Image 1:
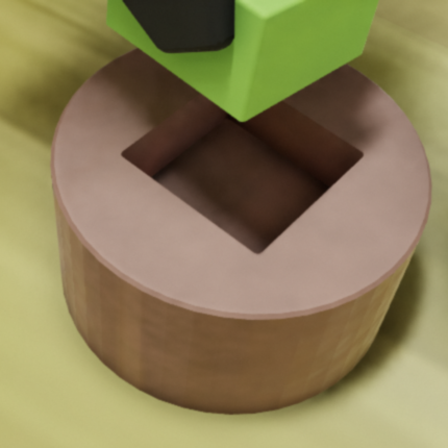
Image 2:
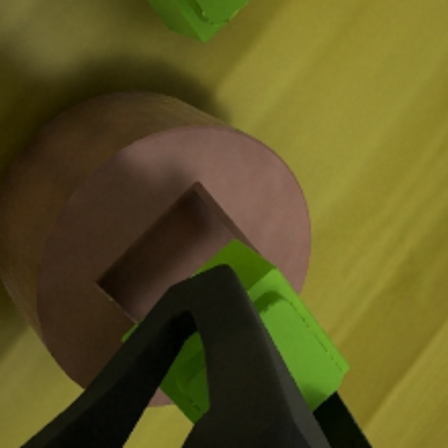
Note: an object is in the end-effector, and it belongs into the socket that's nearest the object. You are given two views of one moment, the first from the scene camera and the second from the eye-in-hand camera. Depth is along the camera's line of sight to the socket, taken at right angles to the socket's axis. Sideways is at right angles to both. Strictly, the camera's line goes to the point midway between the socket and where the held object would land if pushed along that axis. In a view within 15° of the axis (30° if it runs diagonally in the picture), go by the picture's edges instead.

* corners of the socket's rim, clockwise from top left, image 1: (118, 154), (233, 69), (365, 154), (258, 255)

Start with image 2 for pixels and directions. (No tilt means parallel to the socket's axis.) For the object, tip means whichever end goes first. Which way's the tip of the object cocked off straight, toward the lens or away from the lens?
Away

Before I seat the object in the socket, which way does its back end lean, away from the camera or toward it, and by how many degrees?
Toward the camera, by 7 degrees.
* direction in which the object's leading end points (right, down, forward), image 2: [-0.44, -0.30, 0.85]
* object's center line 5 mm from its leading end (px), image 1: (241, 14)
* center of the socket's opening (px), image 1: (244, 154)
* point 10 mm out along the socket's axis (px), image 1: (250, 117)
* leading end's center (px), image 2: (219, 335)
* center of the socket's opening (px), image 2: (186, 274)
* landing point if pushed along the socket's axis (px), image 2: (170, 290)

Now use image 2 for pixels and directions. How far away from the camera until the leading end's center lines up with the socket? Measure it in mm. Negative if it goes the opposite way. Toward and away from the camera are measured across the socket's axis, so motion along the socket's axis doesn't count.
0.5
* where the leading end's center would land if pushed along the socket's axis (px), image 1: (223, 138)
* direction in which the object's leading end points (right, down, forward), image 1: [-0.16, 0.68, 0.71]
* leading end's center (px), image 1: (236, 39)
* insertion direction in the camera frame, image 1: [-0.10, 0.61, 0.79]
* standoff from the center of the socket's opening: 24.6 mm

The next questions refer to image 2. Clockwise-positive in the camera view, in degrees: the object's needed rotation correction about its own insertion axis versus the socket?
-4°

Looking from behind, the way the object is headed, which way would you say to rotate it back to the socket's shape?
Counterclockwise.
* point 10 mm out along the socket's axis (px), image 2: (206, 291)

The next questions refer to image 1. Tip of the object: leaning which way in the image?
Left

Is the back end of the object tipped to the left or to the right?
right
